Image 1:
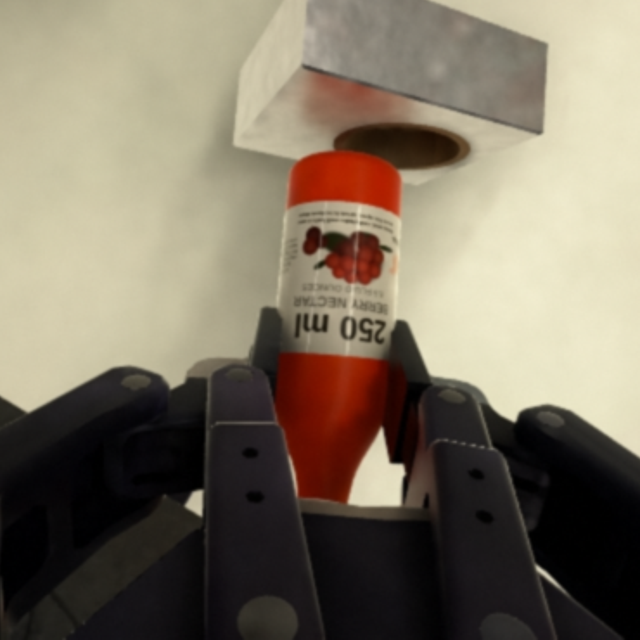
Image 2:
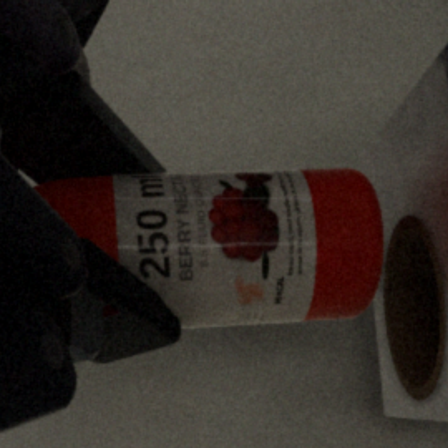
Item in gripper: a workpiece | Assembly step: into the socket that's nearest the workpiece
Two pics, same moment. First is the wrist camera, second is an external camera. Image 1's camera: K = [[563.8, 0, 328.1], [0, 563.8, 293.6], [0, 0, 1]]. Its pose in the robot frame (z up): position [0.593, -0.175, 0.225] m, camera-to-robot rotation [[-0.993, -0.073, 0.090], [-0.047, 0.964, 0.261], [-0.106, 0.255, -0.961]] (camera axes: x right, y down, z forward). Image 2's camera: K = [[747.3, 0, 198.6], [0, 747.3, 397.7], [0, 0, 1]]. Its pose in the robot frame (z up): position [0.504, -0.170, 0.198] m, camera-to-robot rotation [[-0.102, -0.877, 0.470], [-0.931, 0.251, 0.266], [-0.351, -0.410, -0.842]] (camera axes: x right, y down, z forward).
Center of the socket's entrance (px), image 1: (400, 149)
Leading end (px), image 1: (345, 169)
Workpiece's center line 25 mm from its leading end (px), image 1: (340, 256)
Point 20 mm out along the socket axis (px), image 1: (395, 217)
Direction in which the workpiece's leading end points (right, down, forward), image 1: [0.07, -0.98, 0.17]
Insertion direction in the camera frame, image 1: [0.08, -0.99, 0.08]
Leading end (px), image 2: (362, 244)
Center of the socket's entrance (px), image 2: (411, 309)
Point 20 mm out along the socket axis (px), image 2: (318, 317)
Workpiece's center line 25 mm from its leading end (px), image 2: (248, 249)
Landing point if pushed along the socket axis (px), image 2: (400, 240)
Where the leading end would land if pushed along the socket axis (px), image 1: (348, 141)

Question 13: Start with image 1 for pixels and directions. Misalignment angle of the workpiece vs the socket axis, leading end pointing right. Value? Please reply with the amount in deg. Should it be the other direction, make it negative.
-0.9

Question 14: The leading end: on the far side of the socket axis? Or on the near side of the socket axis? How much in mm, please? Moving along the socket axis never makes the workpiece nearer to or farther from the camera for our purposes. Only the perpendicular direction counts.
Near side, 4.2 mm

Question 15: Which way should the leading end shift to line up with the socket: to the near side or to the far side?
Far side

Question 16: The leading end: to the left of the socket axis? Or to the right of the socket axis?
Left

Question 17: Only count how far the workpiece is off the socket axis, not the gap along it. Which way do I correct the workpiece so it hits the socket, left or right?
right

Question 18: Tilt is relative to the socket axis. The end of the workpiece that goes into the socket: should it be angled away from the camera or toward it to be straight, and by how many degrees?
Toward the camera, 5.1°

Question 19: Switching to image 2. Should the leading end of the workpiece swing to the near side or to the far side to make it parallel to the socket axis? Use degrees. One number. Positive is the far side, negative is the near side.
-4.7

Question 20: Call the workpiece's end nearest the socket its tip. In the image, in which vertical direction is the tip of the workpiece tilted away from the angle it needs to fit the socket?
Down

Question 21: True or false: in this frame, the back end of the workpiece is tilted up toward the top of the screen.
True
